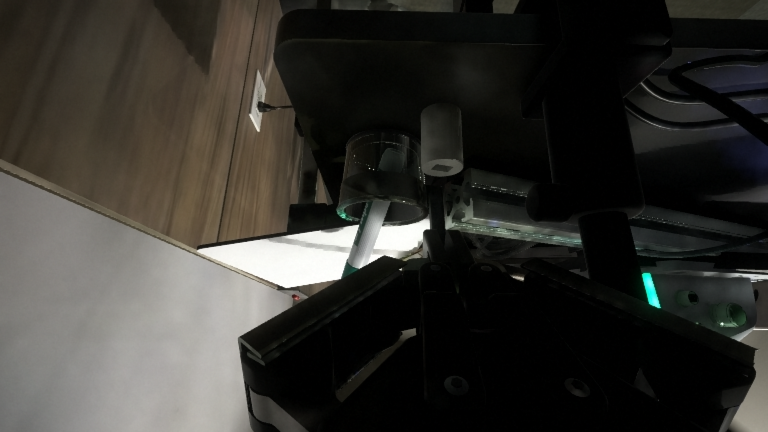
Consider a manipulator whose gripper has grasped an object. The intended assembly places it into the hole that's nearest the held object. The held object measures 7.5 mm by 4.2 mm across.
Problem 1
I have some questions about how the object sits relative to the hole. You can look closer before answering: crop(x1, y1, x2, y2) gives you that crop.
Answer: crop(350, 140, 470, 260)
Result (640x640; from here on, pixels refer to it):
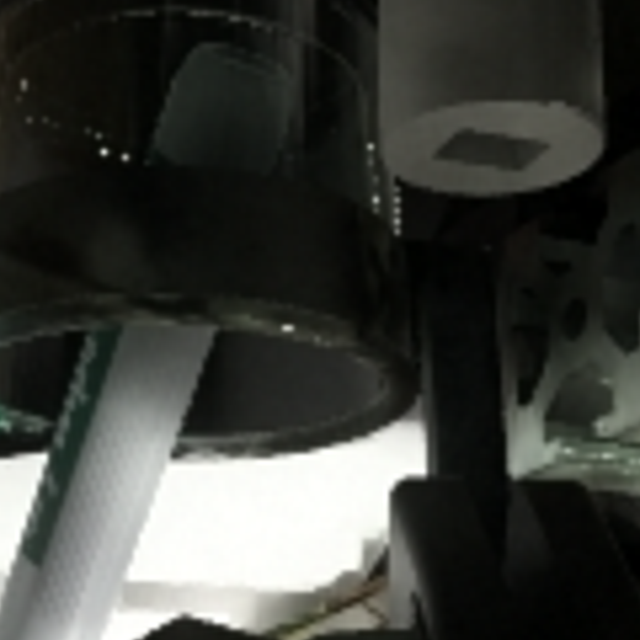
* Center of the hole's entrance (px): (491, 150)
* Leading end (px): (453, 253)
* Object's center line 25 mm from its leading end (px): (465, 458)
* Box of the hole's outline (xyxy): [430, 128, 553, 171]
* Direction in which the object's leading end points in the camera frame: [0.03, -0.86, 0.50]
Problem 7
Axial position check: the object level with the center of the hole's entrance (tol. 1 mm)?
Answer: No
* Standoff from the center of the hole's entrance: 14 mm
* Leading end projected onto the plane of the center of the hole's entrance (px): (451, 137)
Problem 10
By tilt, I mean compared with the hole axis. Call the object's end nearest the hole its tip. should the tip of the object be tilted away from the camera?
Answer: no
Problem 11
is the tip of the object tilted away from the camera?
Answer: yes
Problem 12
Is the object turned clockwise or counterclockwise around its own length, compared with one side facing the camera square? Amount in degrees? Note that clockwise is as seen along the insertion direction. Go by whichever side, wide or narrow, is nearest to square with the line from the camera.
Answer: Hard to tell from this view: probably between 30 deg clockwise and 5 deg counterclockwise. A closer look or another angle would help.
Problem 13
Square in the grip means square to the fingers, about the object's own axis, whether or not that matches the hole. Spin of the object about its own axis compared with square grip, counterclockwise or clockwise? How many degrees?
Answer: Unclear from this view: probably between 39 deg clockwise and 4 deg clockwise. I'd look again from closer, or from another side.
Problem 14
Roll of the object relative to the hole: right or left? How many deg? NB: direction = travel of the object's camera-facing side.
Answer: Unclear from this view: somewhere between 22 deg left and 13 deg right. A closer look or another angle would help.
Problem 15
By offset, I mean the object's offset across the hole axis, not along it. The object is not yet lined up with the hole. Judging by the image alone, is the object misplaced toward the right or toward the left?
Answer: Toward the left
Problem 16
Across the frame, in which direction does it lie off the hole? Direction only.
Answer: left
